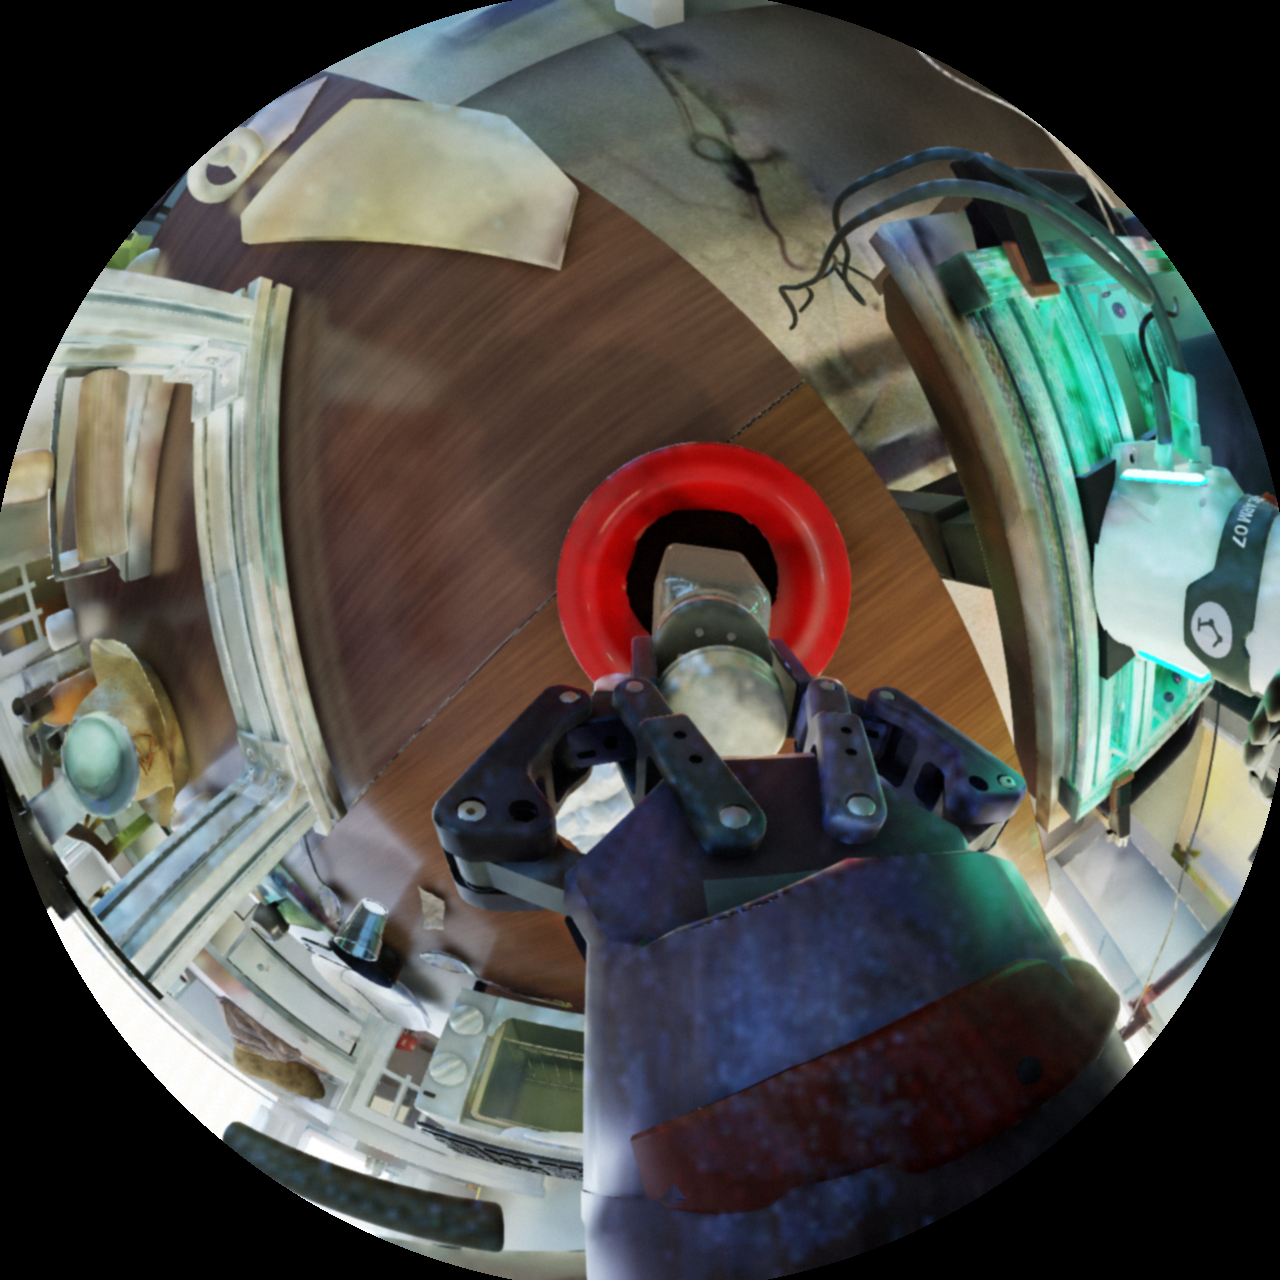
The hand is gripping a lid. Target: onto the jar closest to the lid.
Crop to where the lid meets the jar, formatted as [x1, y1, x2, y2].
[580, 520, 930, 870]
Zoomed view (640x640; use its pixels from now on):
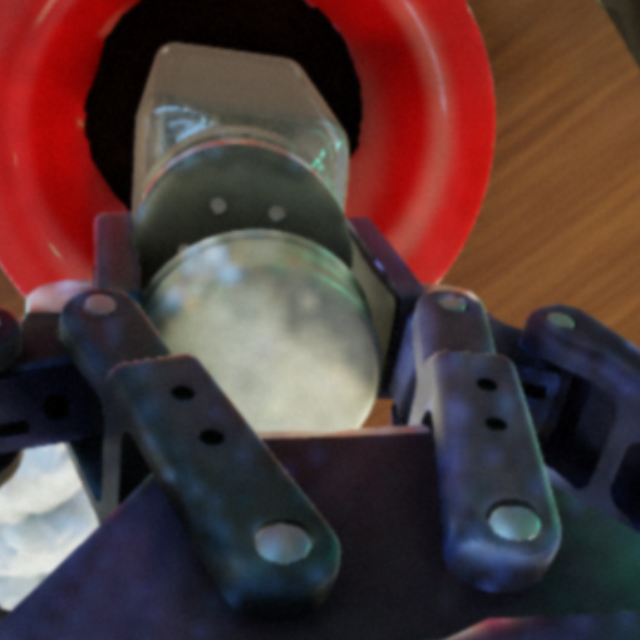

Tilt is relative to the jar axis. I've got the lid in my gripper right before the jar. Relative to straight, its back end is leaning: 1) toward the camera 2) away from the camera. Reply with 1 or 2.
2

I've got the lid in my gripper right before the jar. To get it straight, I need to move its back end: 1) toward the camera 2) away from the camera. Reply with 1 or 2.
1

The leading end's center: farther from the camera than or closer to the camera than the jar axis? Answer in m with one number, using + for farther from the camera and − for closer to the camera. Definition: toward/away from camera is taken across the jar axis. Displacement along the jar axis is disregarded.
0.0148

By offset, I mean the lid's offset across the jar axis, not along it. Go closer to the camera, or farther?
Closer.
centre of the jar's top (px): (243, 260)
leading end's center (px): (254, 344)
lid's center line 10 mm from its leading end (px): (263, 376)
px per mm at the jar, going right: 5.5
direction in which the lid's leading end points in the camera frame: [-0.01, -0.41, 0.91]
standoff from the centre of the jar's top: 0.0049 m
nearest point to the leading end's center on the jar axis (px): (244, 270)
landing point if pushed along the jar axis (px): (252, 333)
